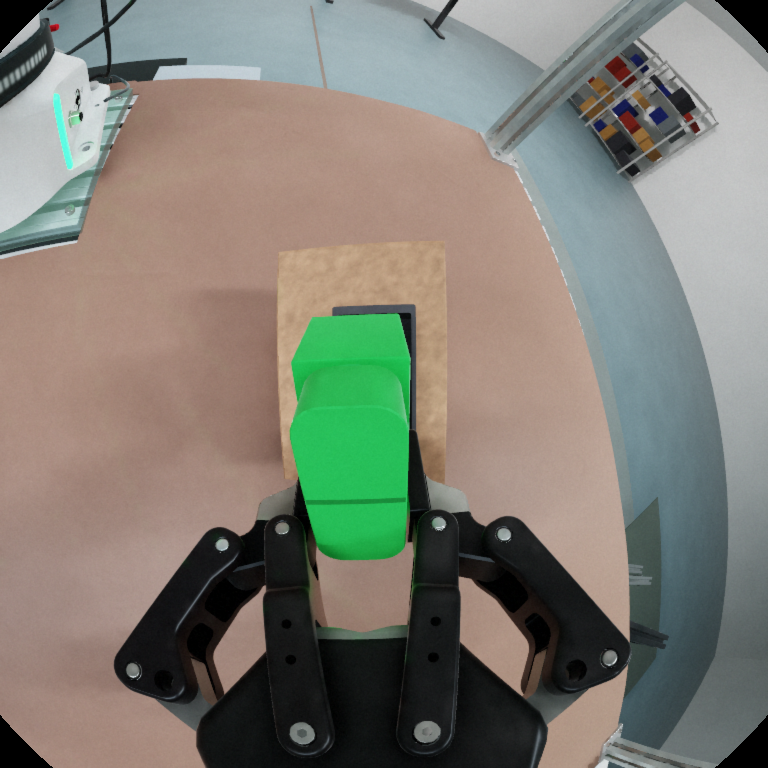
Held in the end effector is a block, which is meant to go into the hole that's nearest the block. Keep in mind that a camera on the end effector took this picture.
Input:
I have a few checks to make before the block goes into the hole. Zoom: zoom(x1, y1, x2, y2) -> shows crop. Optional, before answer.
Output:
zoom(220, 280, 530, 590)
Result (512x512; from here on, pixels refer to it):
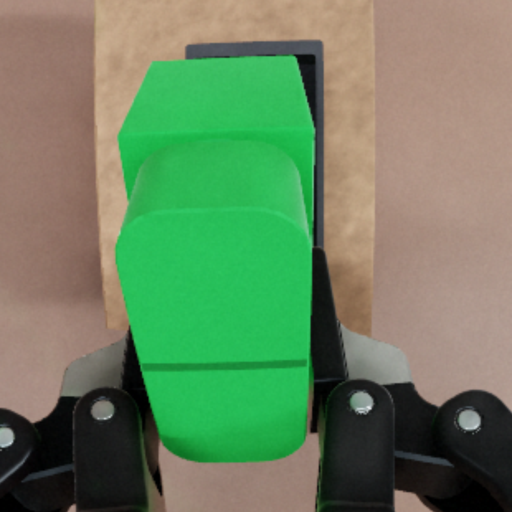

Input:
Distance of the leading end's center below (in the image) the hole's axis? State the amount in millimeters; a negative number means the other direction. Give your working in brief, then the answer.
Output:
Leading end at (230, 185), hole at (254, 172)
Gap along the axis ≈ 32.7 mm
Pushed straight in, it lands at (254, 171)
Its miss has a component of 0.5 px toward the top of the picture
Scale that way ≈ 3.41 px/mm
Offset = 0.5 / 3.41 = 0.1 mm
Answer: -0.1

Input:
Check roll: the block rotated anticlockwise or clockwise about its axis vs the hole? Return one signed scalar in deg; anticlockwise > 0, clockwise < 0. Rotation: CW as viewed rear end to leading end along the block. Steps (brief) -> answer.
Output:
Across its leading end, its midline runs from (164, 187) to (296, 182)
Matched to the hole, that would run from (164, 188) to (296, 181)
So it's rolled about 1° clockwise
Answer: -1

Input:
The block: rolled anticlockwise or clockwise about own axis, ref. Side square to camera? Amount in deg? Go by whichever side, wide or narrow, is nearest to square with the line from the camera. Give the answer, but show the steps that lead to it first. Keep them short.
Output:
Across its leading end, its midline runs from (164, 187) to (296, 182)
Square to the camera, that would run from (164, 182) to (296, 187)
So it's rolled about 5° anticlockwise
Answer: 5° anticlockwise

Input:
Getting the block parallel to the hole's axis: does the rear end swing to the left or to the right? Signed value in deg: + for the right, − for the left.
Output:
-10

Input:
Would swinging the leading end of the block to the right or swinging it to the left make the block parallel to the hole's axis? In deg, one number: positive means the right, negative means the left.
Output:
10

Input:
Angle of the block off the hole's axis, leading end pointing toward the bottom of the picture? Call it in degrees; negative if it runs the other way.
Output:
-24
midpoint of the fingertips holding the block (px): (233, 275)
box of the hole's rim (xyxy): [192, 54, 316, 286]
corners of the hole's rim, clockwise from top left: (192, 57), (315, 54), (316, 286), (197, 281)
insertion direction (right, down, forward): [0.14, -0.10, 0.98]
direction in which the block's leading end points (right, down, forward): [-0.04, -0.49, 0.87]
